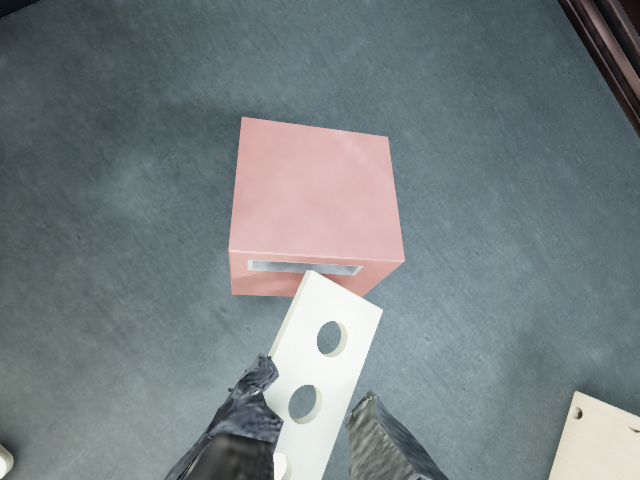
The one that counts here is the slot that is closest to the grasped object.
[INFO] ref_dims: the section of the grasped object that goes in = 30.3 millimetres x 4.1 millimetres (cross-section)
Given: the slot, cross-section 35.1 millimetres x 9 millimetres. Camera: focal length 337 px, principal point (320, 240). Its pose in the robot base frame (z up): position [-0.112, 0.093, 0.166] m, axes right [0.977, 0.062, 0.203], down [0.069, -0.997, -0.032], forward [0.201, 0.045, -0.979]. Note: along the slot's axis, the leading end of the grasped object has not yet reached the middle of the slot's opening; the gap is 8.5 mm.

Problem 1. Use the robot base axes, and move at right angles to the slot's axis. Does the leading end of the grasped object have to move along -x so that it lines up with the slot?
Yes
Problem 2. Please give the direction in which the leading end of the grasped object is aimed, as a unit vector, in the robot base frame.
[0.38, 0.91, -0.16]
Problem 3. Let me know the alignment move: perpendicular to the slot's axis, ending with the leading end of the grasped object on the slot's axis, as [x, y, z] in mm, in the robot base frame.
[-12.8, -1.5, -3.7]
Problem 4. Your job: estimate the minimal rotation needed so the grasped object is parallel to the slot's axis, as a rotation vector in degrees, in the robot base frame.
[-12, 9, 21]
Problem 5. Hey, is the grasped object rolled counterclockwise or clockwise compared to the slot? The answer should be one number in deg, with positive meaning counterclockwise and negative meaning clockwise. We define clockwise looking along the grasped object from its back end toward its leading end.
-20
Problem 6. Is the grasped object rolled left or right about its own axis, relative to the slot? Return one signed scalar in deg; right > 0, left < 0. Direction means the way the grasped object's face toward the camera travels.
20
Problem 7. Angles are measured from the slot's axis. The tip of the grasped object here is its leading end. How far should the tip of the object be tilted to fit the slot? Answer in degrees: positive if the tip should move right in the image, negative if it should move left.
-25°
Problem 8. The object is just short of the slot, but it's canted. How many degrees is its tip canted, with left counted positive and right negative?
-25°
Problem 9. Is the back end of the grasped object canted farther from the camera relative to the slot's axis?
Yes
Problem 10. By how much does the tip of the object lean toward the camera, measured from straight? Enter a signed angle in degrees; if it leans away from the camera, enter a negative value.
7°
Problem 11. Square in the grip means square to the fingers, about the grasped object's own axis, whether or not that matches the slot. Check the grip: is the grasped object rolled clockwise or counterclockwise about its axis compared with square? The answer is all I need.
Clockwise
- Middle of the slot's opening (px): (305, 268)
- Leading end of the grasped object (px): (346, 290)
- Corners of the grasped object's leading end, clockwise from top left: (306, 269), (312, 269), (383, 309), (376, 308)
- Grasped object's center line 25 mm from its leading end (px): (315, 365)
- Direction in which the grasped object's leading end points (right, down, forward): [0.40, -0.88, 0.27]
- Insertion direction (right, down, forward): [-0.02, -0.91, 0.42]
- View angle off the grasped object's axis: 80°
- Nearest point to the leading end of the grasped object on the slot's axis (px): (305, 292)
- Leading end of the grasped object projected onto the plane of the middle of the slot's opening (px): (345, 265)
